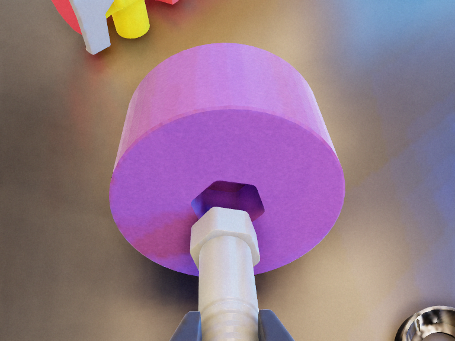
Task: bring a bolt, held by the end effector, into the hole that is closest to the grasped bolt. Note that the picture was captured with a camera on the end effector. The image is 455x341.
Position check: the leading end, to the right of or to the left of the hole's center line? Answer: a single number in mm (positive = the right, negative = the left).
-1.7

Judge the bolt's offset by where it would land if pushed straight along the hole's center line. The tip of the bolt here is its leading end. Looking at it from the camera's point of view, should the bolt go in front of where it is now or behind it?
front

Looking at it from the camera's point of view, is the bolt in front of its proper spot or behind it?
behind

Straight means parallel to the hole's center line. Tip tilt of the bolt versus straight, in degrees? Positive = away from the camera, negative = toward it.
+9°
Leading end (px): (224, 232)
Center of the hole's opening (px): (228, 207)
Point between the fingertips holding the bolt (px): (229, 331)
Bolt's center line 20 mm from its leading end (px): (226, 278)
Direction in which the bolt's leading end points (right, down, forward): [-0.04, -0.51, 0.86]
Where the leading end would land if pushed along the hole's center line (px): (223, 225)
